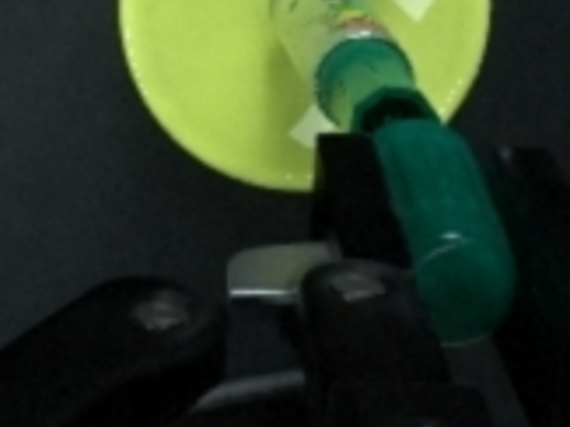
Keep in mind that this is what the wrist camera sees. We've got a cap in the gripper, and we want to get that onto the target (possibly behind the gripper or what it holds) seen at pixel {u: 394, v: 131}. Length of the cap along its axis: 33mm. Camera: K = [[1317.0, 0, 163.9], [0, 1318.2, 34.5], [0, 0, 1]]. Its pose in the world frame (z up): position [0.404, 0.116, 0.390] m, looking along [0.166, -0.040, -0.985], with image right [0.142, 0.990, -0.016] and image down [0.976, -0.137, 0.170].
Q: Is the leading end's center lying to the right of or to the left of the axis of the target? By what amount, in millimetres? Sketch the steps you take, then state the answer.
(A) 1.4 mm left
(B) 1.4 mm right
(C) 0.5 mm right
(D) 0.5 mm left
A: Leading end at (411, 178), target at (394, 131)
Gap along the axis ≈ 6.2 mm
Pushed straight on, it lands at (403, 166)
Its miss has a component of 10.2 px to the right
Scale that way ≈ 7.27 px/mm
Offset = 10.2 / 7.27 = 1.4 mm
=> B
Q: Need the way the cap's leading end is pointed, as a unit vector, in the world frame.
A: [-0.11, 0.04, -0.99]
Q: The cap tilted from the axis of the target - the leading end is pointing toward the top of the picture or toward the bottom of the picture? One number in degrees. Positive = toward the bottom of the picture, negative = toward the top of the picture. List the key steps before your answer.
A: Leading end at (411, 178)
30 mm back along its center line: (449, 283)
If it were straight, that would be at (457, 253)
The difference has a component of 30.5 px toward the bottom of the picture
At about 8.58 px/mm, that's 30.5 / 8.58 = 3.6 mm
Its rear end leans asin(3.6 / 30) = 7° that way, so its leading end points toward the top of the picture
=> -7
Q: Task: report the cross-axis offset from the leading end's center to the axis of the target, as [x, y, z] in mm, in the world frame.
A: [-5.1, -0.7, 0.0]
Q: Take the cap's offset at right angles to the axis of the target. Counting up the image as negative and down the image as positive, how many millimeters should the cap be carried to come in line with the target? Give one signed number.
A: -5.0 mm
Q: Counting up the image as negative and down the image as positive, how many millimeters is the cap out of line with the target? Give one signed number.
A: +5.0 mm
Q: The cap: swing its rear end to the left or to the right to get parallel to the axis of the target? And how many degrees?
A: Right, 1°
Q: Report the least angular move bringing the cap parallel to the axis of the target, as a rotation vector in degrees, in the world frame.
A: [-2, -7, 0]
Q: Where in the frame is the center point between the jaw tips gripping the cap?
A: (418, 216)
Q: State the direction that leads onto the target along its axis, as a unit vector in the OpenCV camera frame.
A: [0.02, -0.17, 0.99]
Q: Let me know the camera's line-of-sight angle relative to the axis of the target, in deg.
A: 17°
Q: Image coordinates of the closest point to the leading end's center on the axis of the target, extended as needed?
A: (402, 142)
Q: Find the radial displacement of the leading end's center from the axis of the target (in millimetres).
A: 5.2 mm
